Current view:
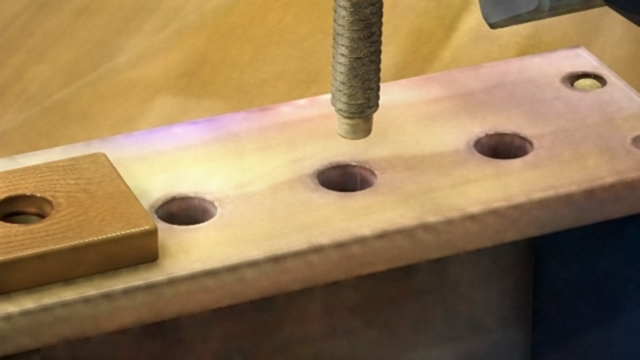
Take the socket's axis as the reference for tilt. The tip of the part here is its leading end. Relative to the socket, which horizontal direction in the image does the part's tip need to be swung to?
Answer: Right

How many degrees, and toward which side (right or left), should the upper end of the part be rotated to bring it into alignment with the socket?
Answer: 2.3° to the left

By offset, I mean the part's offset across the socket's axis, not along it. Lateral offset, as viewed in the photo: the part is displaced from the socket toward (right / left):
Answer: Right

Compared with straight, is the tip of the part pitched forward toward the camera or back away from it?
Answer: The tip is pitched back away from the camera.

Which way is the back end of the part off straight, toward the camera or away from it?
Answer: Toward the camera, by 4.5°.

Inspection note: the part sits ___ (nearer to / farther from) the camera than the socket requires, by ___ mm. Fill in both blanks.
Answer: Farther from, 1.5 mm

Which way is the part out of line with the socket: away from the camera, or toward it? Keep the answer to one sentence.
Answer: It is out of line away from the camera.

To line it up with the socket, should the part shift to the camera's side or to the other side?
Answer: the camera's side
